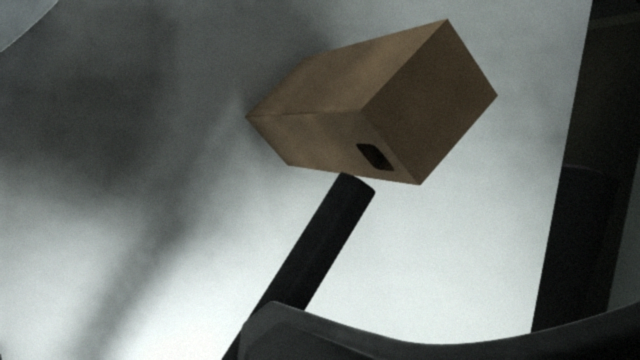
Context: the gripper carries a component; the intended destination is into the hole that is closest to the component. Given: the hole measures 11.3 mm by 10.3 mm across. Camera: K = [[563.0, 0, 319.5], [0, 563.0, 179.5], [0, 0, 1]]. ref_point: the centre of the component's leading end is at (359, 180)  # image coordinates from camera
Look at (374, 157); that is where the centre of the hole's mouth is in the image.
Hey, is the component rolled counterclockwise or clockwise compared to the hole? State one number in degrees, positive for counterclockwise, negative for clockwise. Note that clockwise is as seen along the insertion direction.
-5
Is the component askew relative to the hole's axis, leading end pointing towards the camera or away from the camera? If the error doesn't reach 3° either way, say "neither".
towards
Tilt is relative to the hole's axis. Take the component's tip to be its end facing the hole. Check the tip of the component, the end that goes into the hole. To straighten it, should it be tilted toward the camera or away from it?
Away from it
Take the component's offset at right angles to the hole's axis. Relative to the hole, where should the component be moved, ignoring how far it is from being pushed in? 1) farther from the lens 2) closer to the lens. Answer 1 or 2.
2
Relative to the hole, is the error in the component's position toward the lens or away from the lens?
Away from the lens
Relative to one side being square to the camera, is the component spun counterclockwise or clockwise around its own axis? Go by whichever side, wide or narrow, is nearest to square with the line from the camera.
clockwise
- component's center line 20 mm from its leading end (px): (321, 242)
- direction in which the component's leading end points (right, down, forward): [0.53, -0.84, 0.09]
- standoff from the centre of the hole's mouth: 6.4 mm
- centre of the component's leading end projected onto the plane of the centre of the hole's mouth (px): (373, 164)
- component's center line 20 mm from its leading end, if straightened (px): (311, 233)
